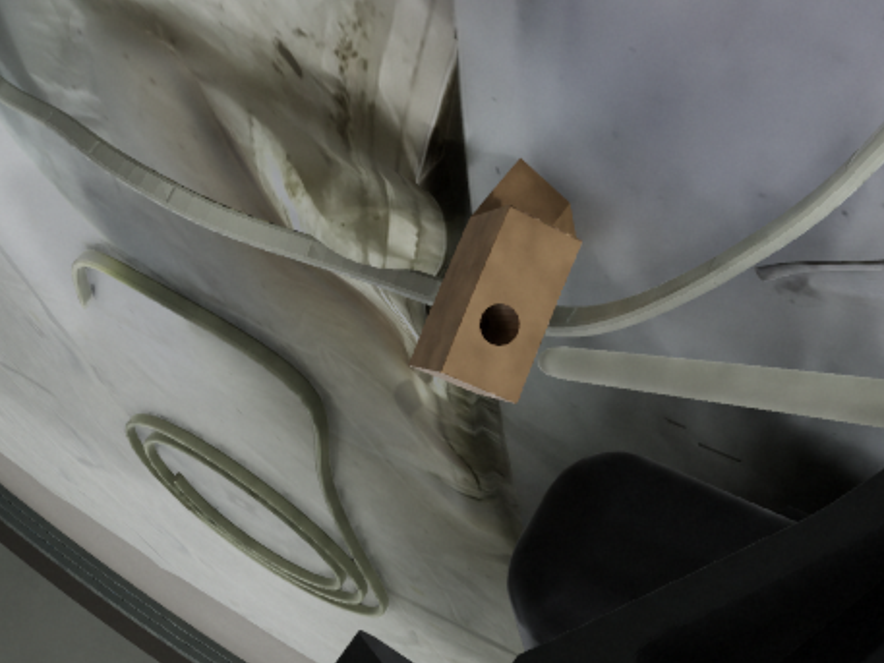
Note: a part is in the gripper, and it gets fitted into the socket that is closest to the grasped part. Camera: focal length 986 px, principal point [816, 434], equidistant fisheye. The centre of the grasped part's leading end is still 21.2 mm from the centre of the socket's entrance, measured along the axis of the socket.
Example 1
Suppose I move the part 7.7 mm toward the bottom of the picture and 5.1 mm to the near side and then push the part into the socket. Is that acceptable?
No. That move goes the wrong way. Tilt the part's rear end 9° to the near side, pivoting on its leading end. Shift the part 7.7 mm toward the top of the picture and 5.1 mm to the near side. Then guide it straight in.
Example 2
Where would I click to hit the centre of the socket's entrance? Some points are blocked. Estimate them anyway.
[499, 324]
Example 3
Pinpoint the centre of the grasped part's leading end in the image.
[545, 360]
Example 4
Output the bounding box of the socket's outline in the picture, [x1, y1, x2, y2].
[479, 303, 519, 345]
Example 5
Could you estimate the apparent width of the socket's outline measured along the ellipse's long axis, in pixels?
43 px
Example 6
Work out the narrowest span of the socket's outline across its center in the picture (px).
40 px
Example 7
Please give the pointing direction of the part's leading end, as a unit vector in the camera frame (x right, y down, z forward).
[-0.70, -0.12, 0.71]
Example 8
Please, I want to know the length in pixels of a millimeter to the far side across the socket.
3.8
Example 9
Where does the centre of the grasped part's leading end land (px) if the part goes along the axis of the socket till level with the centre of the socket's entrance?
[516, 357]
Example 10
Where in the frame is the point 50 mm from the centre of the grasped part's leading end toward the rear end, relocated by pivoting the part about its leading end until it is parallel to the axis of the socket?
[638, 372]
